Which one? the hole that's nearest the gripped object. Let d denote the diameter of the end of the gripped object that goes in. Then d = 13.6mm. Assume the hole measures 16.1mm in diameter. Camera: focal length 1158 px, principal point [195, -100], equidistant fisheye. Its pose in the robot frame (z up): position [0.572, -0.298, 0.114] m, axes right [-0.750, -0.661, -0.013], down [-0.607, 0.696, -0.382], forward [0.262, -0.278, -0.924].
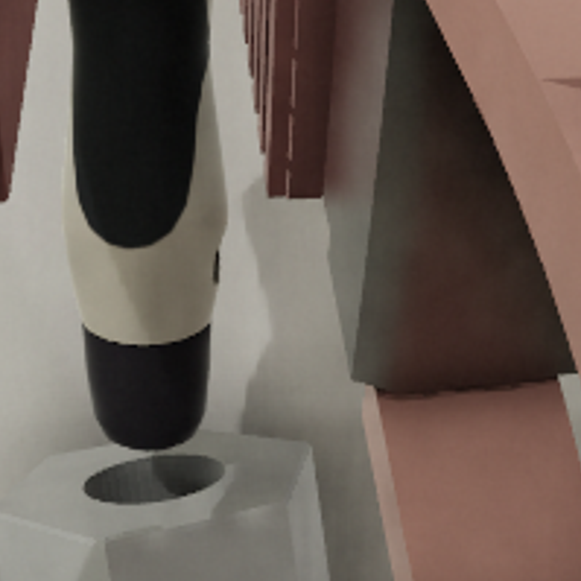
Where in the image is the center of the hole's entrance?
[154, 478]

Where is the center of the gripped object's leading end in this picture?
[149, 435]

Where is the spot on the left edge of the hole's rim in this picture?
[81, 487]

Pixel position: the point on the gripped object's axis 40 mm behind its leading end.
[141, 80]

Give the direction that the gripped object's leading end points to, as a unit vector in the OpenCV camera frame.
[0.01, 0.99, 0.11]

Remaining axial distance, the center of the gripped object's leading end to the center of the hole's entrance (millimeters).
6 mm

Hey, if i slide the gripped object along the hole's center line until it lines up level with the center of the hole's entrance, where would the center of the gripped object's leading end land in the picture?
[157, 483]

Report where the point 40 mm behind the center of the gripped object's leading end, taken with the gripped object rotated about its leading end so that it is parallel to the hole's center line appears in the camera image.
[96, 70]

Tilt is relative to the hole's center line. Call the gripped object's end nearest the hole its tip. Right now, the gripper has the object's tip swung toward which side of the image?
Left

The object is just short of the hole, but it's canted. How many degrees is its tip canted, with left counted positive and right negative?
+6°

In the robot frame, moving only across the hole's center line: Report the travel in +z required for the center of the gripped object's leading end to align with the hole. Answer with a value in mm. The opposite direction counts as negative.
-2

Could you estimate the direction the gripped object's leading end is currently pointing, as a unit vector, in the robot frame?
[-0.58, 0.66, -0.48]

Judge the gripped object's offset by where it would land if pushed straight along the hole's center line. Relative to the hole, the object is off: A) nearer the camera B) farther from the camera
A

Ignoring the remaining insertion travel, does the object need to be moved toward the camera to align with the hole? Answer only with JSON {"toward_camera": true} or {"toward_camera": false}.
{"toward_camera": false}

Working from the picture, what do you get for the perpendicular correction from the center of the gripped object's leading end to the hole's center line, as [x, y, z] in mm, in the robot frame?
[0.6, 0.0, -1.9]

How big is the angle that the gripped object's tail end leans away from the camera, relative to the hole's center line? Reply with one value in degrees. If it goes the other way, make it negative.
-16

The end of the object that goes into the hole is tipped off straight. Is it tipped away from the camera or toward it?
away

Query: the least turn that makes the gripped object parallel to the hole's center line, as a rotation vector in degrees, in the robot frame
[9, 13, 7]
